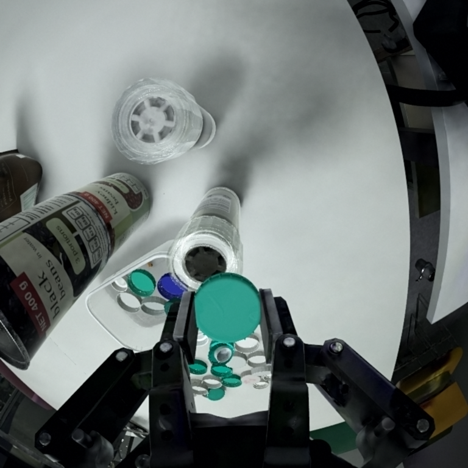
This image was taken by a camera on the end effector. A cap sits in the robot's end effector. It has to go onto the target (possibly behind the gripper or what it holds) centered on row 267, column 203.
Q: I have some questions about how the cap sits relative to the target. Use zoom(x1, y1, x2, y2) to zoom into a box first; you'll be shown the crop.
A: zoom(170, 190, 380, 400)
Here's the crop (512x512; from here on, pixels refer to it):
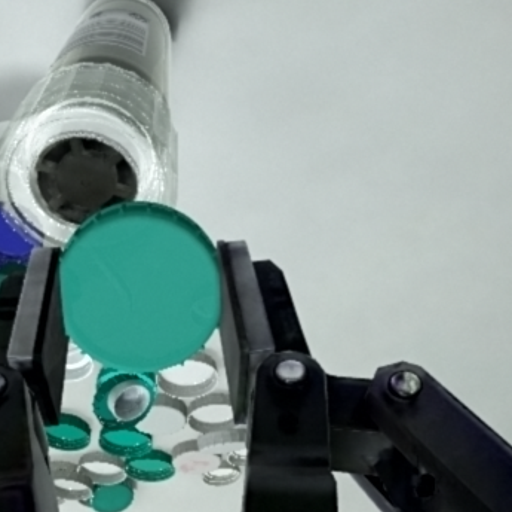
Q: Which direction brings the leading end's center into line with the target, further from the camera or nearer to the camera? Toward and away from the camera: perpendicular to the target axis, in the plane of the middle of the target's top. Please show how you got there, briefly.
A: Leading end at (140, 284), target at (81, 189)
Gap along the axis ≈ 12.7 mm
Pushed straight on, it lands at (142, 252)
Its miss has a component of 51.7 px further from the camera
Scale that way ≈ 3.22 px/mm
Offset = 51.7 / 3.22 = 16.1 mm
Answer: nearer
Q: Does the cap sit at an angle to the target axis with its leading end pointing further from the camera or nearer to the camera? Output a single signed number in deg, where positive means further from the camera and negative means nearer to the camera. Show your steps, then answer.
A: Leading end at (140, 284)
10 mm back along its center line: (139, 294)
If it were straight, that would be at (138, 313)
The difference has a component of 14.8 px nearer to the camera
At about 3.17 px/mm, that's 14.8 / 3.17 = 4.7 mm
Its rear end leans asin(4.7 / 10) = 28° that way, so its leading end points further from the camera
Answer: 28
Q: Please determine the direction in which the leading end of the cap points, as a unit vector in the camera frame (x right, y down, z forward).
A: [-0.01, 0.08, 1.00]
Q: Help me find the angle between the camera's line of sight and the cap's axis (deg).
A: 14 deg
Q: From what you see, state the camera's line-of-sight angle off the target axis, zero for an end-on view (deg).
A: 33 deg
